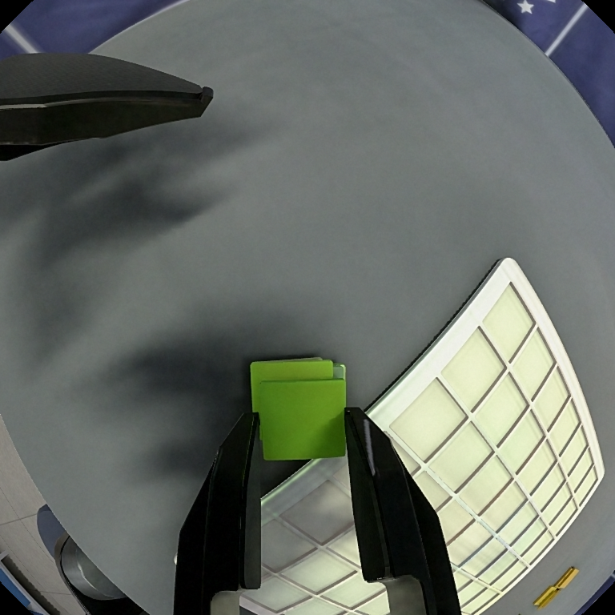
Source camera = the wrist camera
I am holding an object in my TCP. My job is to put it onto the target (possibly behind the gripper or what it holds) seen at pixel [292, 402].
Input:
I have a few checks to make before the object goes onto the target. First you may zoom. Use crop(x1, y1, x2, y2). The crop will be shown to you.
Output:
crop(210, 370, 390, 550)
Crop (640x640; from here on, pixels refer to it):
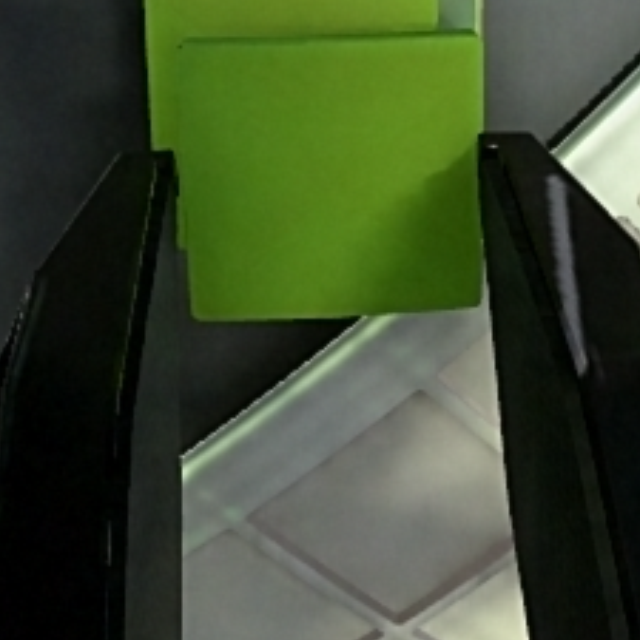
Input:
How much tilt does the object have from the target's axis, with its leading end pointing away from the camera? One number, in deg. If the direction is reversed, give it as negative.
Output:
0
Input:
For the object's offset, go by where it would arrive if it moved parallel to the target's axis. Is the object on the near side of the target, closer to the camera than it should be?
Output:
No
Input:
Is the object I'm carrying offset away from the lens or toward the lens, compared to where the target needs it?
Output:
It's offset away from the lens.
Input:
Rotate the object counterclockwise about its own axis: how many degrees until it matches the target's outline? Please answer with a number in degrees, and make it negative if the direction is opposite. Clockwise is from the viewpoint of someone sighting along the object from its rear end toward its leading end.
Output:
0
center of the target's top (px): (295, 115)
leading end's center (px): (332, 174)
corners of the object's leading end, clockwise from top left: (178, 36), (476, 27), (476, 293), (194, 306)
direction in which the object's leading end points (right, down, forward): [-0.07, 0.06, 1.00]
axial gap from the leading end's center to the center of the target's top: 1.7 mm
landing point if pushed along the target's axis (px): (331, 168)
